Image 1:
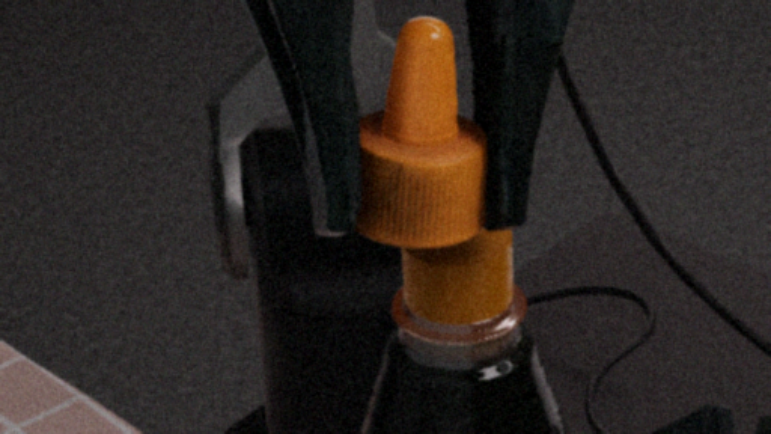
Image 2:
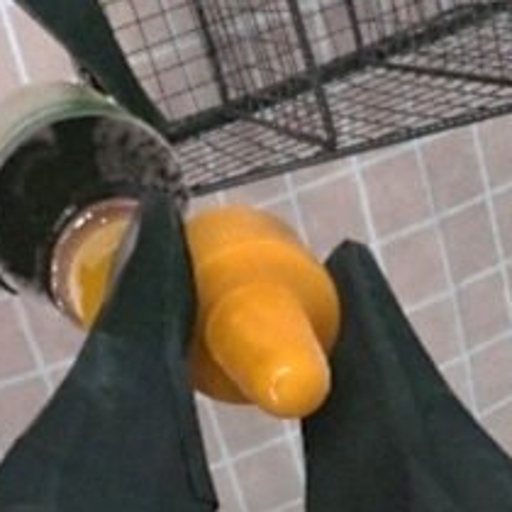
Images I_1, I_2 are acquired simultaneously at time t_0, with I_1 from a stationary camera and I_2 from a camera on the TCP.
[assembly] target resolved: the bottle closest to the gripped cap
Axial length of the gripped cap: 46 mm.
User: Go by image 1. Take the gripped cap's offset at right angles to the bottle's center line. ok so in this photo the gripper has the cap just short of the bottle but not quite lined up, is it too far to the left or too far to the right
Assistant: too far to the left

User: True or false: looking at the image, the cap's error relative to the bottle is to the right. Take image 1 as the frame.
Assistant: False

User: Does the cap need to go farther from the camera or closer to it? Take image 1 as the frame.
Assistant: Farther from the camera, by 10.7 mm.

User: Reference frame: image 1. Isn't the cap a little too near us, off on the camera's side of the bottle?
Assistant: Yes

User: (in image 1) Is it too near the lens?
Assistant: Yes

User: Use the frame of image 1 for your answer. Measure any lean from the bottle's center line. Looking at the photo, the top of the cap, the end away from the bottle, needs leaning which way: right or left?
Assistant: left

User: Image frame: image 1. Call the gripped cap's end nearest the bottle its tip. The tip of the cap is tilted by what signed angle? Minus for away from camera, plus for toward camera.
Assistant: +3.7°
